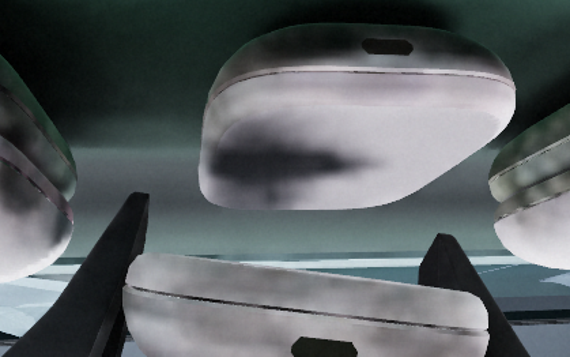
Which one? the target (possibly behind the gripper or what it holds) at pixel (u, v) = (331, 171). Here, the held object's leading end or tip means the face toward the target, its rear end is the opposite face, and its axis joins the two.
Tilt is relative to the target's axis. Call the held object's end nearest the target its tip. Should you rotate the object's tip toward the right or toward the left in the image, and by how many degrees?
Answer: Toward the left, 9.2°
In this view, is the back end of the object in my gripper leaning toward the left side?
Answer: Yes
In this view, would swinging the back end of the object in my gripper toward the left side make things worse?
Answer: Yes
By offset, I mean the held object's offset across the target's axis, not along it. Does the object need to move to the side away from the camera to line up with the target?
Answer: Yes
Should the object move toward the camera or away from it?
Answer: away
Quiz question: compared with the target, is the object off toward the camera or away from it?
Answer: Toward it
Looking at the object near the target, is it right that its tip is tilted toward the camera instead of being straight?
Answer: Yes
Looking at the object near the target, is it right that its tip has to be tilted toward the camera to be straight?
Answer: No
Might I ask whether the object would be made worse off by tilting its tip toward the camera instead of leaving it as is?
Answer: Yes
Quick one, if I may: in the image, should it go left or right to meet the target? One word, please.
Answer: right
